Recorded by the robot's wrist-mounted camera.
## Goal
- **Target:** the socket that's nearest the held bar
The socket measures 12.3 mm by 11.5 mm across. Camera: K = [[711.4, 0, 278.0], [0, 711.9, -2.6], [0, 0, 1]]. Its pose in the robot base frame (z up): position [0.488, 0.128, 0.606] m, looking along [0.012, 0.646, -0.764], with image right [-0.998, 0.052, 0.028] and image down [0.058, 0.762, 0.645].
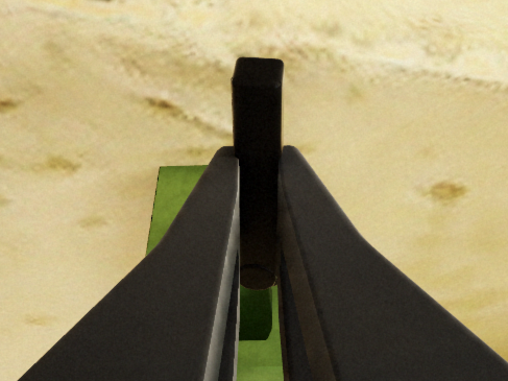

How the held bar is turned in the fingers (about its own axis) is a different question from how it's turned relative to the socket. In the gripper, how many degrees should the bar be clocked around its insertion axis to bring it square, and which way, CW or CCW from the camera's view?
7° CCW

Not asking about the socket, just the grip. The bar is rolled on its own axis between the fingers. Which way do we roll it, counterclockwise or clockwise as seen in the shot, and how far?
Counterclockwise, 7°

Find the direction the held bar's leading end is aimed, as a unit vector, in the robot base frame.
[0.06, 0.99, 0.11]

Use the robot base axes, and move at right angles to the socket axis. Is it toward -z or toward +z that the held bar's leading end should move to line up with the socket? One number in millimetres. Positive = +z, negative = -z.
-1.6

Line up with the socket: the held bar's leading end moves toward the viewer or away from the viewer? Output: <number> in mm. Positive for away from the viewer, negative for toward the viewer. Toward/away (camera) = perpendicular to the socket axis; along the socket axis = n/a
2.3

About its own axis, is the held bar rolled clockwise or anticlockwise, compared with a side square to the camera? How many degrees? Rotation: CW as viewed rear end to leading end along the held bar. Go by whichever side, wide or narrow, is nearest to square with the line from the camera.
clockwise, 7 degrees

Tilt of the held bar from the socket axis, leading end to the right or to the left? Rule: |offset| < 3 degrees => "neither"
left

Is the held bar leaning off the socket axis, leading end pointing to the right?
no

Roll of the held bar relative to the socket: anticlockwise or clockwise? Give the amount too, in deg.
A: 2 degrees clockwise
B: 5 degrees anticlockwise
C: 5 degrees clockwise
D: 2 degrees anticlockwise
C

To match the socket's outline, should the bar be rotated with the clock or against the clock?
against

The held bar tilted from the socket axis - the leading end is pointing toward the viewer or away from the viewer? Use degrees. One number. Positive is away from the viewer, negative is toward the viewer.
-5

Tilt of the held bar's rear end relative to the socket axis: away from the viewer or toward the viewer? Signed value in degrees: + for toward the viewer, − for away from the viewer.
-5
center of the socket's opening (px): [240, 310]
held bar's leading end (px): [260, 274]
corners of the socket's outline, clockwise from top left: [210, 282], [272, 280], [271, 340], [205, 341]
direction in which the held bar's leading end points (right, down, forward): [-0.01, 0.83, 0.56]
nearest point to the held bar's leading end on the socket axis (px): [232, 267]
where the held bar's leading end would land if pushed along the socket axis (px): [266, 316]
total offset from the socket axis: 5.2 mm
